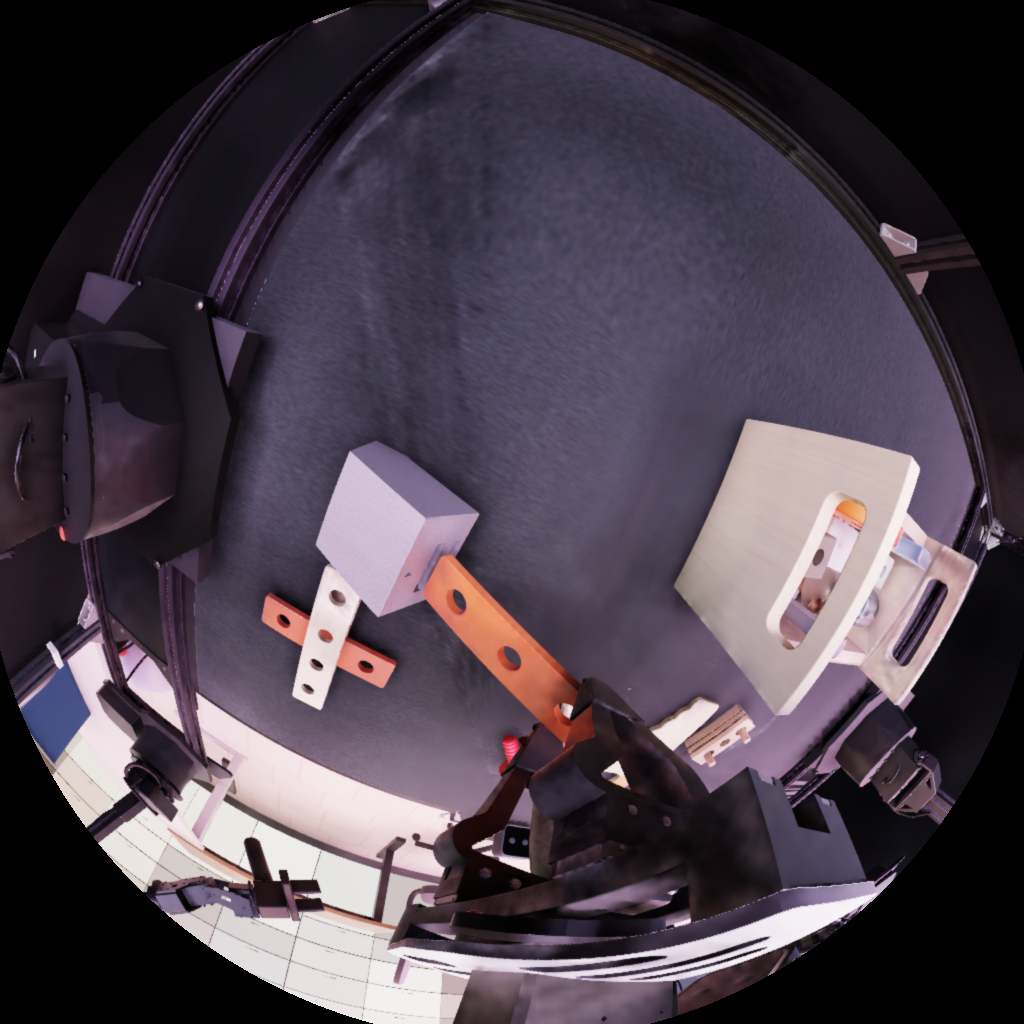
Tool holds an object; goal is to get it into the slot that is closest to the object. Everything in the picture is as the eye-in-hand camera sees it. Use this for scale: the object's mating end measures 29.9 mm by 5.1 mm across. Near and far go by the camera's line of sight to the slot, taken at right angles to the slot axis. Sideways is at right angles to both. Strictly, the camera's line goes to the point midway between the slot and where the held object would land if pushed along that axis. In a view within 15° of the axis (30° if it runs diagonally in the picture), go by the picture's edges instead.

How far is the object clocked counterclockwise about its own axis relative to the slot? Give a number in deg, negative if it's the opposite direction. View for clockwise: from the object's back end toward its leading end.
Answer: 10

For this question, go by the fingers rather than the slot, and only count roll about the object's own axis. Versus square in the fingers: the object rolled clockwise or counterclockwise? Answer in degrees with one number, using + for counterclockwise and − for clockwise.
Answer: 10

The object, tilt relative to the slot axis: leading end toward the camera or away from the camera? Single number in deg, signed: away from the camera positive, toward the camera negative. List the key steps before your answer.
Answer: If it were straight, the object would be seen about 68° from end-on
It's seen about 67° from end-on
Its back end leans 68 - 67 = 1° toward the camera, so its leading end points away from the camera
Answer: 1
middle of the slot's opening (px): (428, 568)
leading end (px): (435, 573)
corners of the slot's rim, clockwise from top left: (438, 544), (445, 542), (420, 590), (412, 592)
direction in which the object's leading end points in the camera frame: [-0.69, -0.63, 0.36]
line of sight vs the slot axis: 66°
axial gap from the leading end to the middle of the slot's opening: 4.4 mm
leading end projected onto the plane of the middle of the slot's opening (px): (428, 568)
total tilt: 6°
